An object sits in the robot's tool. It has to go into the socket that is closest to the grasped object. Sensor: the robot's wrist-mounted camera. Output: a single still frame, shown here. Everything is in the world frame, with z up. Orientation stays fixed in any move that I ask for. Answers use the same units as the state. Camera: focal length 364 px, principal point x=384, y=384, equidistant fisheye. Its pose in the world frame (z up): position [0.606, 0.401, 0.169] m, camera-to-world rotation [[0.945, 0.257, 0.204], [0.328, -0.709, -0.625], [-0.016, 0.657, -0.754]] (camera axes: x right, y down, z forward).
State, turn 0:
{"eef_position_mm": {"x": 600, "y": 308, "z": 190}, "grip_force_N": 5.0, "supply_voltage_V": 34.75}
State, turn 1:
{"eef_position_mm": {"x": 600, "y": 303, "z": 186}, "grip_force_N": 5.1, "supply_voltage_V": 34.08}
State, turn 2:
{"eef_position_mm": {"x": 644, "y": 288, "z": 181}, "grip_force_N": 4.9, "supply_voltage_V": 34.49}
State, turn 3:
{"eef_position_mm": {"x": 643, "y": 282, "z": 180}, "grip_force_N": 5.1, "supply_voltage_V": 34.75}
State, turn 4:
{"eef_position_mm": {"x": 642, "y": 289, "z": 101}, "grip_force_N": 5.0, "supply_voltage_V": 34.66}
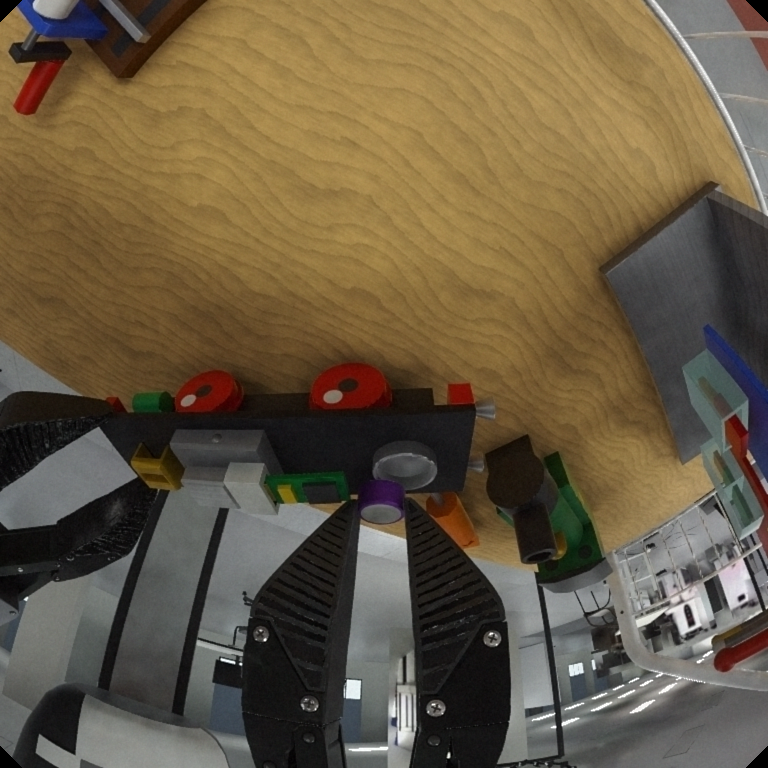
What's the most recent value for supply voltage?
34.66 V

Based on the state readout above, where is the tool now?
{"x": 642, "y": 289, "z": 101}
